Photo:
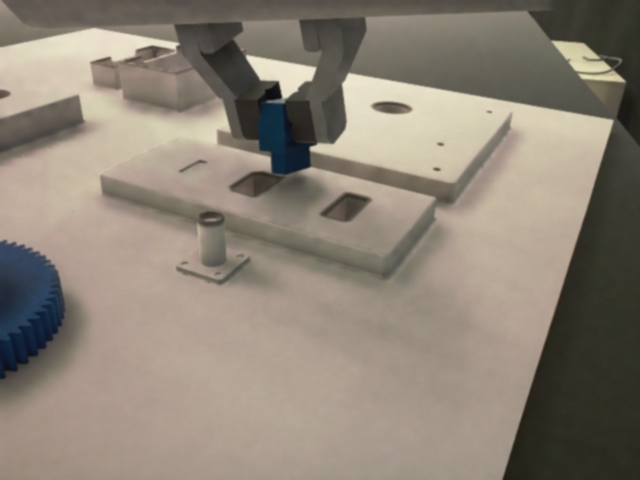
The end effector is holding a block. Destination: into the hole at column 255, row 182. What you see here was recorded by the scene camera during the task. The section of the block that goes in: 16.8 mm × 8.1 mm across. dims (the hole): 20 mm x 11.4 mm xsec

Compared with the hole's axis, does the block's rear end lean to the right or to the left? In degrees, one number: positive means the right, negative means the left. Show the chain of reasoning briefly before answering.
Lower end at (289, 170)
10 mm back along its center line: (288, 143)
If it were straight, that would be at (290, 145)
The difference has a component of 1.7 px to the left
At about 2.7 px/mm, that's 1.7 / 2.7 = 0.6 mm
Its rear end leans asin(0.6 / 10) = 3° that way, so its lower end points to the right
So: -3
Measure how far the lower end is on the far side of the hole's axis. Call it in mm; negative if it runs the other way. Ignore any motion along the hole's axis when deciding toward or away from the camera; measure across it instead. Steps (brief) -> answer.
Lower end at (289, 170), hole at (255, 182)
Gap along the axis ≈ 3.6 mm
Pushed straight in, it lands at (289, 179)
Its miss has a component of 4.5 px further from the camera
Scale that way ≈ 1.08 px/mm
Offset = 4.5 / 1.08 = 4.2 mm
So: 4.2
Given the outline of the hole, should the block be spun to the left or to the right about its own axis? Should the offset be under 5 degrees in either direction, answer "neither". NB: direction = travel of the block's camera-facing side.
Right
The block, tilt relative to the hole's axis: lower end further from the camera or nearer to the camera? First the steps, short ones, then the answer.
If it were straight, the block would be seen about 67° from end-on
It's seen about 79° from end-on
Its rear end leans 79 - 67 = 12° further from the camera, so its lower end points nearer to the camera
So: Nearer
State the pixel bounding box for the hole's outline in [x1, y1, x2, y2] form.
[232, 172, 280, 195]
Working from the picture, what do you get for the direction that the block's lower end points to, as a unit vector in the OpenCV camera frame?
[0.03, 0.95, 0.30]
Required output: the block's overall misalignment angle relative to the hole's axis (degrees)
13 degrees
